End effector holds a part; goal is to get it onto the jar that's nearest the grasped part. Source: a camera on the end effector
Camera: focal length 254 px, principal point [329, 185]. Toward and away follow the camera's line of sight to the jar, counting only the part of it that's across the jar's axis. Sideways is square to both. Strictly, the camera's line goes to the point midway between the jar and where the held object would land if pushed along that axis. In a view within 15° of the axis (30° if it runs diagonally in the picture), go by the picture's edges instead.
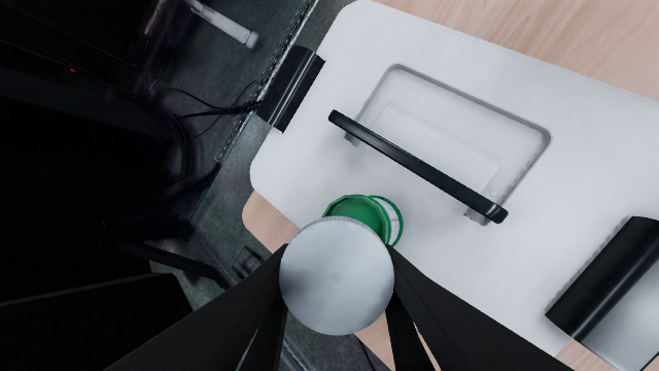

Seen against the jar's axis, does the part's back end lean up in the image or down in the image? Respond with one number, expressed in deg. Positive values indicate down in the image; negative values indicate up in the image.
13

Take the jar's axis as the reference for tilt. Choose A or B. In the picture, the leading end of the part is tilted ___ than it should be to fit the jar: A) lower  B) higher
B

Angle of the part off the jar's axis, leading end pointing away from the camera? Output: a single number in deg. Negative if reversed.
17

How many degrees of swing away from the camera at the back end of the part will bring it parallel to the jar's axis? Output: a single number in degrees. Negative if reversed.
17
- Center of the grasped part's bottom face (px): [336, 269]
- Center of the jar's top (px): [351, 229]
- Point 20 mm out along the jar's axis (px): [336, 233]
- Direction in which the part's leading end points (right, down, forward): [0.04, -0.01, 1.00]
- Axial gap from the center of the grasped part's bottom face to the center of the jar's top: 30 mm
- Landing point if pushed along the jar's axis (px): [358, 256]
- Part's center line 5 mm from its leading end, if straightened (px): [331, 272]
